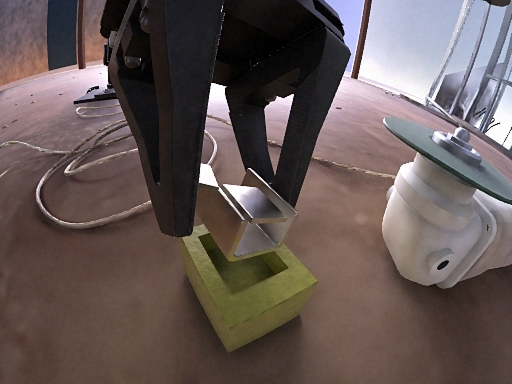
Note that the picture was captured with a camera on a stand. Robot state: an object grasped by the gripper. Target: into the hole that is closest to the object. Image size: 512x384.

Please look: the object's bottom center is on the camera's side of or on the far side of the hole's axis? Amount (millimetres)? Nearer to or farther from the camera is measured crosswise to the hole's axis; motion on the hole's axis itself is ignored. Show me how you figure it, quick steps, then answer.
Bottom at [232, 227], hole at [241, 252]
Gap along the axis ≈ 13.7 mm
Pushed straight in, it lands at [231, 250]
Its miss has a component of 1.6 px away from the camera
Scale that way ≈ 1.76 px/mm
Offset = 1.6 / 1.76 = 0.9 mm
So: 0.9 mm to the far side

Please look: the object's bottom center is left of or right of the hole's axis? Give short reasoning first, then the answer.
Bottom at [232, 227], hole at [241, 252]
Gap along the axis ≈ 13.7 mm
Pushed straight in, it lands at [231, 250]
Its miss has a component of 10.3 px left
Scale that way ≈ 2.33 px/mm
Offset = 10.3 / 2.33 = 4.4 mm
So: left

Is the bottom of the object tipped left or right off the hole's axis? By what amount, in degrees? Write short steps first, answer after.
Bottom at [232, 227]
20 mm back along its center line: [250, 183]
If it were straight, that would be at [235, 184]
The difference has a component of 14.4 px right
At about 2.92 px/mm, that's 14.4 / 2.92 = 4.9 mm
Its top leans asin(4.9 / 20) = 14° that way, so its bottom points left
So: 14° left

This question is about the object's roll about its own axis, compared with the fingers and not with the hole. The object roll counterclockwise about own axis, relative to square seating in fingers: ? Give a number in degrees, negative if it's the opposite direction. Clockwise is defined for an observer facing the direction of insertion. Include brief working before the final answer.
Across its bottom, its midline runs from [205, 231] to [255, 223]
Square in the fingers, that would run from [205, 231] to [255, 223]
So it's rolled about 0°
So: 0

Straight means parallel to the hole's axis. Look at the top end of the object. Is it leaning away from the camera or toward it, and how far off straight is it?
Away from the camera, 7 degrees
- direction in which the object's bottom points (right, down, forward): [-0.35, 0.83, 0.43]
